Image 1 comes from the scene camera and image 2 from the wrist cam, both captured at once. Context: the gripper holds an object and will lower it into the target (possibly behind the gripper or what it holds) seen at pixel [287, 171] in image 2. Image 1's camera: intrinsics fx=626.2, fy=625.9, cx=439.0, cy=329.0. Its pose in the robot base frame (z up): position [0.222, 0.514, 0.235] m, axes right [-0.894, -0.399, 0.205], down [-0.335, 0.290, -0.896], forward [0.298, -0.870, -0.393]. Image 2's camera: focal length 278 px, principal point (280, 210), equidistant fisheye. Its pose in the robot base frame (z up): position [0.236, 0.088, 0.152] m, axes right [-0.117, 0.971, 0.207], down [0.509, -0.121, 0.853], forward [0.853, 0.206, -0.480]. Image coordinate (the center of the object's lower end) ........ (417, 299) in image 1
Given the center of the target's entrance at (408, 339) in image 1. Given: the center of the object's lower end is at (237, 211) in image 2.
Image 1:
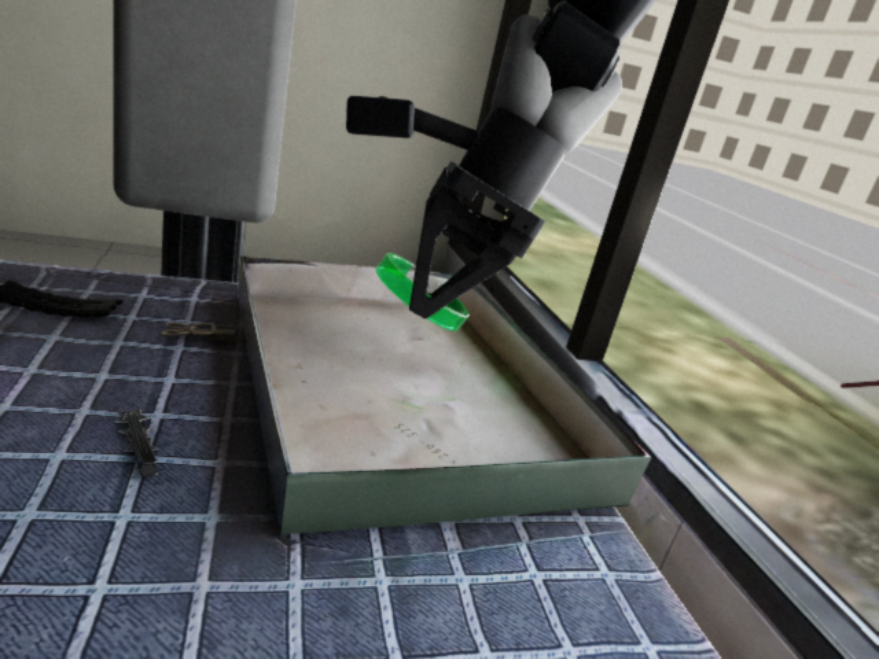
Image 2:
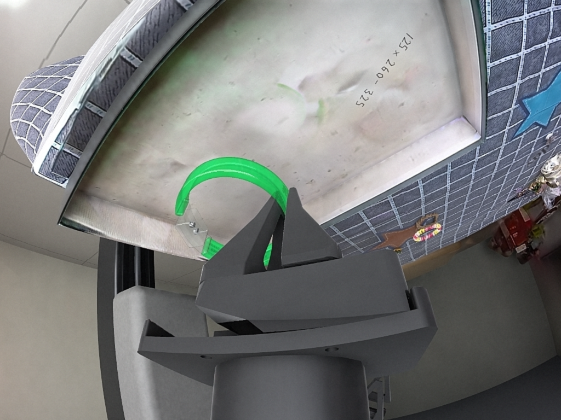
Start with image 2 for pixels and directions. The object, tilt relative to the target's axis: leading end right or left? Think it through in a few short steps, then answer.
Leading end at (237, 211)
10 mm back along its center line: (235, 221)
If it were straight, that would be at (239, 225)
The difference has a component of 3.1 px left
At about 1.63 px/mm, that's 3.1 / 1.63 = 1.9 mm
Its back end leans asin(1.9 / 10) = 11° that way, so its leading end points right
So: right

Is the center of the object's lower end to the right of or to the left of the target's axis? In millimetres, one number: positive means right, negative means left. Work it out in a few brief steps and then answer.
Leading end at (237, 211), target at (287, 171)
Gap along the axis ≈ 17.5 mm
Pushed straight in, it lands at (234, 188)
Its miss has a component of 55.9 px left
Scale that way ≈ 1.53 px/mm
Offset = 55.9 / 1.53 = 36.5 mm
So: -36.5

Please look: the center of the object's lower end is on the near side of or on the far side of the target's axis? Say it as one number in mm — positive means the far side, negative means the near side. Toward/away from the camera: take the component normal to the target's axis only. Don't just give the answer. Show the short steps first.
Image 2: leading end at (237, 211), target at (287, 171)
Image 1: leading end at (417, 299), target at (408, 339)
Let g be the gap along the axis, d the offset away from image 2's camera, and s the offset to the right in image 2
s ≈ -36.4 mm
In image 2 it looks 15.6 mm out along the axis: 0.81 g + 0.58 d + 0.07 s = 15.6
In image 1 it looks 0.2 mm across the axis (right is positive): -0.98 d - 0.2 s = 0.2
Solving: g = 17.2 mm, d = 7.2 mm
So: 7.2

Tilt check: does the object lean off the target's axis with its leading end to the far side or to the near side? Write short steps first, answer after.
Leading end at (237, 211)
10 mm back along its center line: (235, 221)
If it were straight, that would be at (239, 225)
The difference has a component of 3.1 px to the near side
At about 0.78 px/mm, that's 3.1 / 0.78 = 4.0 mm
Its back end leans asin(4.0 / 10) = 24° that way, so its leading end points to the far side
So: far side
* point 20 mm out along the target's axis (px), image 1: (413, 314)
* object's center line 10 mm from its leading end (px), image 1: (424, 289)
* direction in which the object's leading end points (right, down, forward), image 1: [-0.60, 0.76, 0.23]
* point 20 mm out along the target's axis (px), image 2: (294, 196)
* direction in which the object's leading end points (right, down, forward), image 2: [0.03, -0.62, 0.78]
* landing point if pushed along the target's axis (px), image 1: (412, 320)

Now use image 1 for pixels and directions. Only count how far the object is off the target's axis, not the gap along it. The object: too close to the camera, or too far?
Too far

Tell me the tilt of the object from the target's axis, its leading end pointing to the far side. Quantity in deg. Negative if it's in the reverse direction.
-7

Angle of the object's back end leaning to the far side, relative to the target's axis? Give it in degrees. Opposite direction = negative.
7
